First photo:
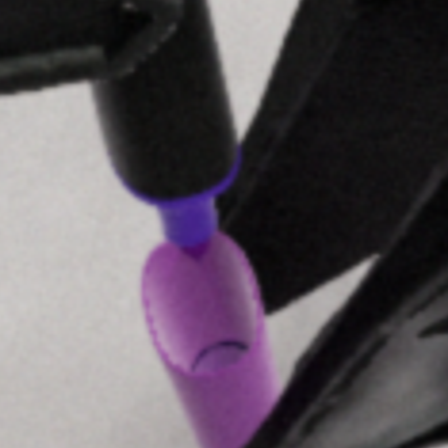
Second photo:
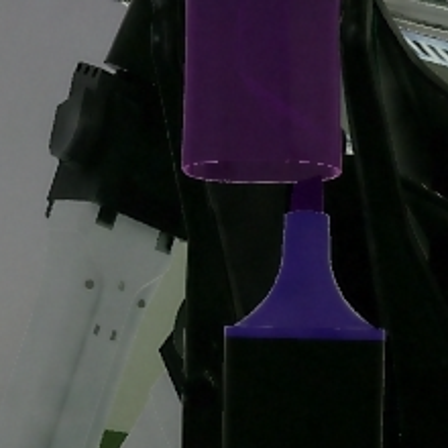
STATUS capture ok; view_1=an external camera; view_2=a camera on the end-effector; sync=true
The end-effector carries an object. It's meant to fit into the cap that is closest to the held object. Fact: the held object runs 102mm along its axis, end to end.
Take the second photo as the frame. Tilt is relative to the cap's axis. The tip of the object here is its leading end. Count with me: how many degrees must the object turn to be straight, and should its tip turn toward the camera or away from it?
3 degrees, away from the camera.
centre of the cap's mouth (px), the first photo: (200, 298)
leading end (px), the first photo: (196, 255)
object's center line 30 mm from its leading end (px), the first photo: (162, 110)
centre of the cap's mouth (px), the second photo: (261, 172)
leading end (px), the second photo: (308, 175)
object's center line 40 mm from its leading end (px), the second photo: (303, 409)
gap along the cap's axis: 0.3 mm
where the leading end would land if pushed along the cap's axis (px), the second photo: (308, 173)
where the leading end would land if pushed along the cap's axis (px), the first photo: (196, 256)
